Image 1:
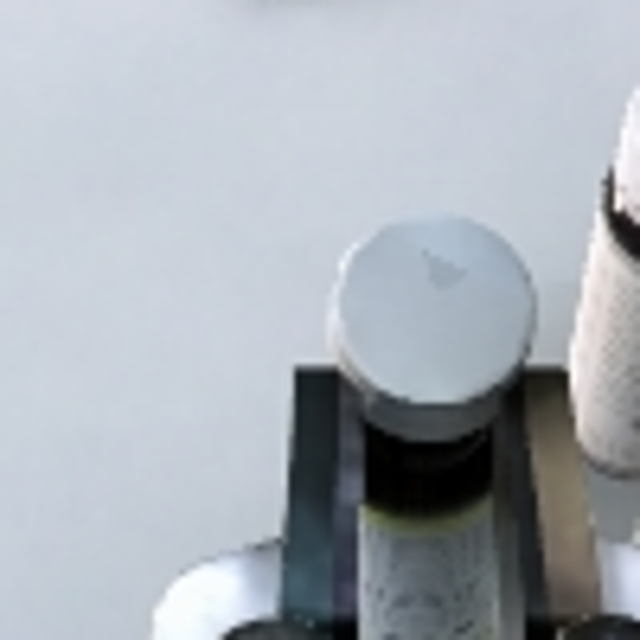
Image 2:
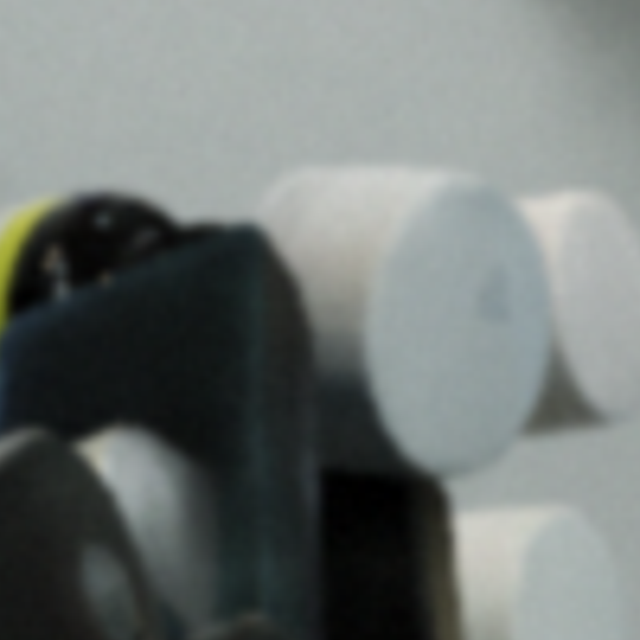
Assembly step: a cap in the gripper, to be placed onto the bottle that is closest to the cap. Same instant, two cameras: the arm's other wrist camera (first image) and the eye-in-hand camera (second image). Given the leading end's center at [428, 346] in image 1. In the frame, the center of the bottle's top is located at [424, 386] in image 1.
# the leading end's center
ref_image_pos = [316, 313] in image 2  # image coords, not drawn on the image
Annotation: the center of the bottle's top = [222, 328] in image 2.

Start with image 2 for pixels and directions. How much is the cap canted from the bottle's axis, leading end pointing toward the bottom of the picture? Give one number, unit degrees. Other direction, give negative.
-10
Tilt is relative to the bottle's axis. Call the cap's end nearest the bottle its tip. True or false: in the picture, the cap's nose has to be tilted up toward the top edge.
False
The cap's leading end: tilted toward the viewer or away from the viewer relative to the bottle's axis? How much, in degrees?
Away, 9°
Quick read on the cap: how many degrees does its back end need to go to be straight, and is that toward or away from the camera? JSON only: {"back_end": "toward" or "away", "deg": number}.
{"back_end": "away", "deg": 9}
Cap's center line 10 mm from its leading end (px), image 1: [432, 317]
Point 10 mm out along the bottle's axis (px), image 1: [426, 340]
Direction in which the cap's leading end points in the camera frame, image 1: [-0.04, 0.25, 0.97]
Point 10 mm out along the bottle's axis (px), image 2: [335, 311]
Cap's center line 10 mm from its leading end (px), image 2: [423, 323]
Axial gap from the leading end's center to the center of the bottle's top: 8.1 mm
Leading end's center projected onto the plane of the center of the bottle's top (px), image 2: [226, 327]
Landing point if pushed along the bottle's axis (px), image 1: [426, 383]
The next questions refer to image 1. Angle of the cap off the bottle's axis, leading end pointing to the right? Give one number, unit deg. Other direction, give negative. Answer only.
-2
